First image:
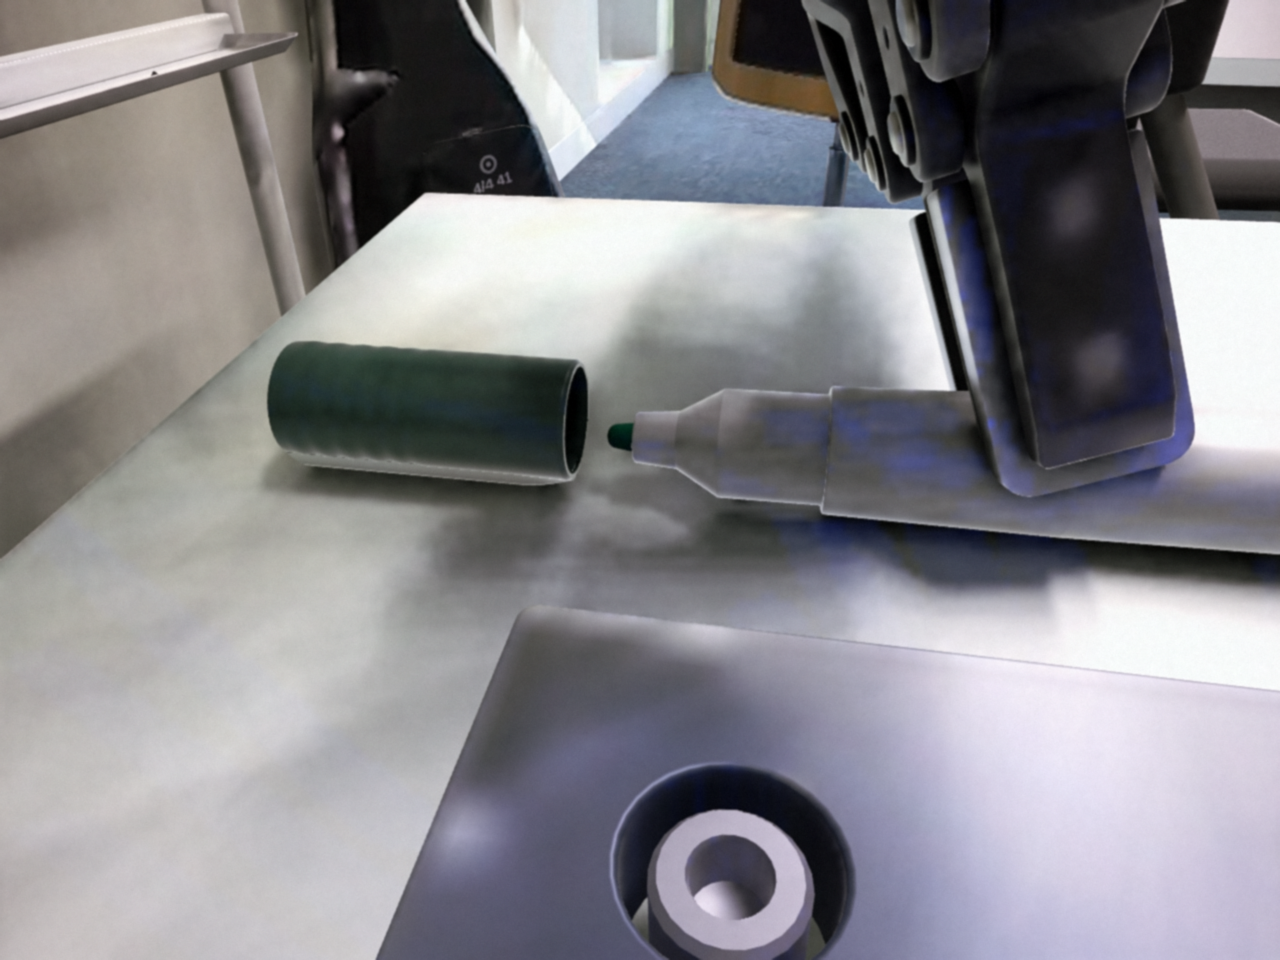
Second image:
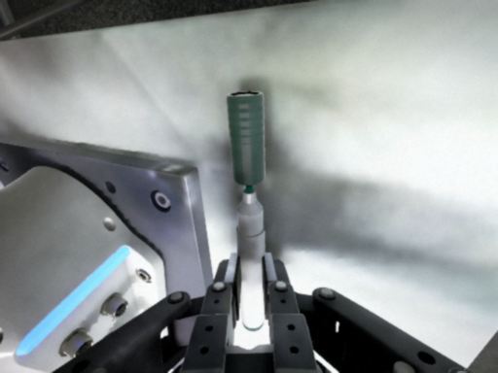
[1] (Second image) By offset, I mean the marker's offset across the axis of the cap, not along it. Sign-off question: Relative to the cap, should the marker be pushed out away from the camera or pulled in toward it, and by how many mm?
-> In toward the camera, 1.7 mm

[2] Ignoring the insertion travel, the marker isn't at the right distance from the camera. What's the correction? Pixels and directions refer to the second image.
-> Bring it closer to the camera.
